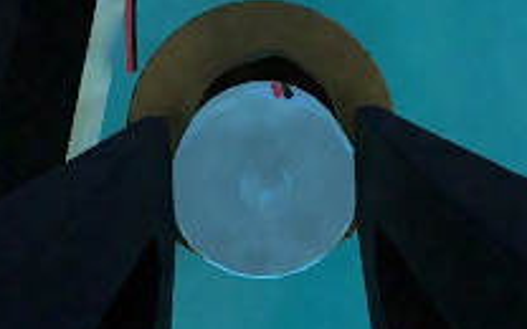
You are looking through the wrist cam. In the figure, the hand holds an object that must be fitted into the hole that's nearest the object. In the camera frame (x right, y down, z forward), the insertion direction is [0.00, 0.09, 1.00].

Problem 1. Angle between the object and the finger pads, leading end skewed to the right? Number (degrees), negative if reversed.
-1
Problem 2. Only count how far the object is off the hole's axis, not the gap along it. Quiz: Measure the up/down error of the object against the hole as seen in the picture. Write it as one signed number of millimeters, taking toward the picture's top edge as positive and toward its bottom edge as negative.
-4.4 mm
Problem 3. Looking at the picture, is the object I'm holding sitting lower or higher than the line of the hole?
lower
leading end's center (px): (263, 164)
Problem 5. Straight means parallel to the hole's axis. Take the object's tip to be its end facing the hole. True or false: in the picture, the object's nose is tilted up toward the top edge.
True
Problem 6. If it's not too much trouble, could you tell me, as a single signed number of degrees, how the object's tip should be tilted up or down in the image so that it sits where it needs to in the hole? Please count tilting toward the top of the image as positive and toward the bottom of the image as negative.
-10°
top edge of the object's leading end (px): (264, 80)
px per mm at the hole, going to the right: 6.8
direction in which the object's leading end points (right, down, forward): [-0.08, -0.09, 0.99]
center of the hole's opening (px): (260, 132)
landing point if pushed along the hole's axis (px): (265, 162)
